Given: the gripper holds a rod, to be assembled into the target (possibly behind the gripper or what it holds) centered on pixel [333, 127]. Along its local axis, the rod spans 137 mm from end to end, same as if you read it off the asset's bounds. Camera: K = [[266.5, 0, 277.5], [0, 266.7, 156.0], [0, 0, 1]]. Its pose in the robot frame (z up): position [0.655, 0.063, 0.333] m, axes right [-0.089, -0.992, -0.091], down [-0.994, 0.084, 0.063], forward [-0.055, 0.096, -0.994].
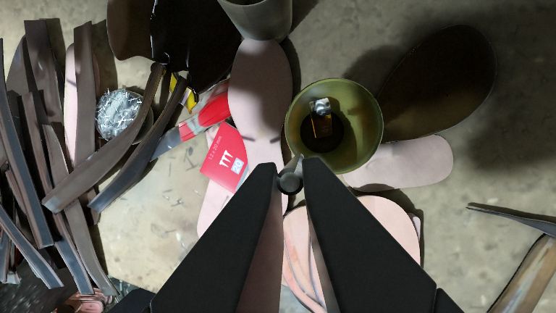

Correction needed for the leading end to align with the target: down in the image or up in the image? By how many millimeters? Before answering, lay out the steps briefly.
Leading end at (299, 156), target at (333, 127)
Gap along the axis ≈ 11.9 mm
Pushed straight in, it lands at (299, 155)
Its miss has a component of 28.7 px down in the image
Scale that way ≈ 1.31 px/mm
Offset = 28.7 / 1.31 = 21.9 mm
So: Up, 21.9 mm
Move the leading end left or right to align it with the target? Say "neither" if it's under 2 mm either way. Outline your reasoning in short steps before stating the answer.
Leading end at (299, 156), target at (333, 127)
Gap along the axis ≈ 11.9 mm
Pushed straight in, it lands at (299, 155)
Its miss has a component of 33.2 px left
Scale that way ≈ 1.32 px/mm
Offset = 33.2 / 1.32 = 25.2 mm
So: Right
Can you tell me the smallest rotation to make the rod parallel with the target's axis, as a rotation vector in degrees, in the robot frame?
[0, -1, 0]
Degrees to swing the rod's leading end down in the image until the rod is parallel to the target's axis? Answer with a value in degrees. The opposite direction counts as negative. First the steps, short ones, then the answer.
Leading end at (299, 156)
50 mm back along its center line: (298, 160)
If it were straight, that would be at (298, 162)
The difference has a component of 2.2 px up in the image
At about 1.84 px/mm, that's 2.2 / 1.84 = 1.2 mm
Its tail end leans asin(1.2 / 50) = 1° that way, so its leading end points down in the image
So: -1
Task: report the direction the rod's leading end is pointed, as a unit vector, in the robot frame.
[-0.02, 0.00, -1.00]
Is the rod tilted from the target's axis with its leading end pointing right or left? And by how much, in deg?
0 degrees
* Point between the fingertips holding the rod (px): (293, 169)
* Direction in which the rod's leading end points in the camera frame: [0.10, -0.04, 0.99]
